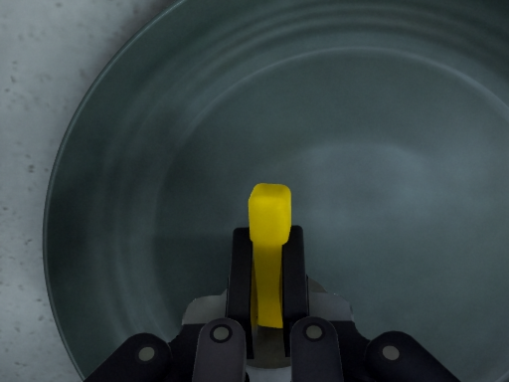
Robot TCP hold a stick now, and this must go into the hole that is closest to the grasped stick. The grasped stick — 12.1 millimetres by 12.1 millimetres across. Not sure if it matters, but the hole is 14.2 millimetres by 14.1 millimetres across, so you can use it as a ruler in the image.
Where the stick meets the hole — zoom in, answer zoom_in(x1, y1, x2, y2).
zoom_in(160, 190, 350, 380)
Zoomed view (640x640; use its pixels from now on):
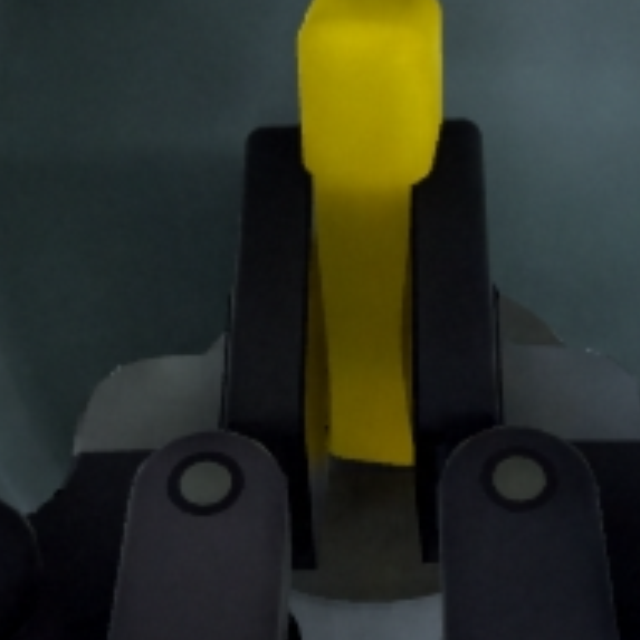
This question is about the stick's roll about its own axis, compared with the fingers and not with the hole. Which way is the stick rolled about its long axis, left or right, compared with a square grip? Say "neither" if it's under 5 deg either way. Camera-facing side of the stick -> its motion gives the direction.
Left
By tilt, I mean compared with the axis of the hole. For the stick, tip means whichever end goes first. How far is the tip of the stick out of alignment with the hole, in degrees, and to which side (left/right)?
3.8 degrees, left
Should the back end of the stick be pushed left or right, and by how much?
Left, 3.8°
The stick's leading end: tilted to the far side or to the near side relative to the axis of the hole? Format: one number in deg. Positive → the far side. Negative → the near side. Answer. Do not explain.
-5.6
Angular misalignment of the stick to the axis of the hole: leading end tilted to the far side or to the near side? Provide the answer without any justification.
Near side
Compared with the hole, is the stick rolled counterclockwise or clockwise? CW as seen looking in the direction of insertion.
Clockwise
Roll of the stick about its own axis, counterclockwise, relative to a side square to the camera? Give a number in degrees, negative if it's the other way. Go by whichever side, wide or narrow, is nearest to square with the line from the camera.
-11.2
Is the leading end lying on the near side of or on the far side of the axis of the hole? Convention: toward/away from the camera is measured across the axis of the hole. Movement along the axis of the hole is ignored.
Near side
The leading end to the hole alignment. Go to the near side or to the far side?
Far side
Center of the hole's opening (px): (380, 419)
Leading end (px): (381, 432)
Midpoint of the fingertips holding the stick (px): (368, 192)
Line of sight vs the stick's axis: 45.5 deg
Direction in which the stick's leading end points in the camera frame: [0.04, 0.86, 0.50]
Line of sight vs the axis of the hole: 40.2 deg
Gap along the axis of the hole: 2.4 mm
